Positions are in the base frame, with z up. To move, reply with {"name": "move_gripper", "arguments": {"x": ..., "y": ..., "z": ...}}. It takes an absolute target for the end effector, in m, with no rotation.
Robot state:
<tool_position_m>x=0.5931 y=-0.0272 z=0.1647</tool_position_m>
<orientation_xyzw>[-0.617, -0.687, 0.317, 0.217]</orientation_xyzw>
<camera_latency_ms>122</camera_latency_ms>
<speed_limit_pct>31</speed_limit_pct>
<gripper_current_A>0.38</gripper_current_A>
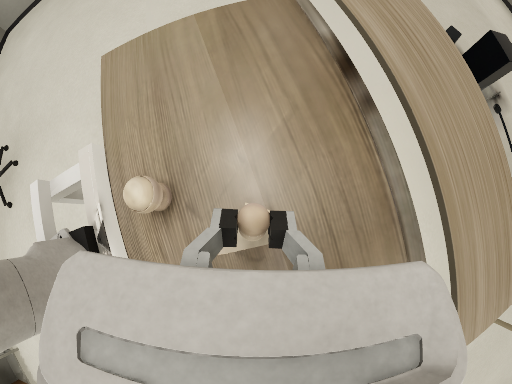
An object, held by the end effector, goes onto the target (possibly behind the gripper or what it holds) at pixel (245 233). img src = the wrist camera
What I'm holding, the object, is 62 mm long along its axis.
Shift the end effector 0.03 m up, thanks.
{"name": "move_gripper", "arguments": {"x": 0.5931, "y": -0.0272, "z": 0.1947}}
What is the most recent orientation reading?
[-0.617, -0.687, 0.317, 0.217]
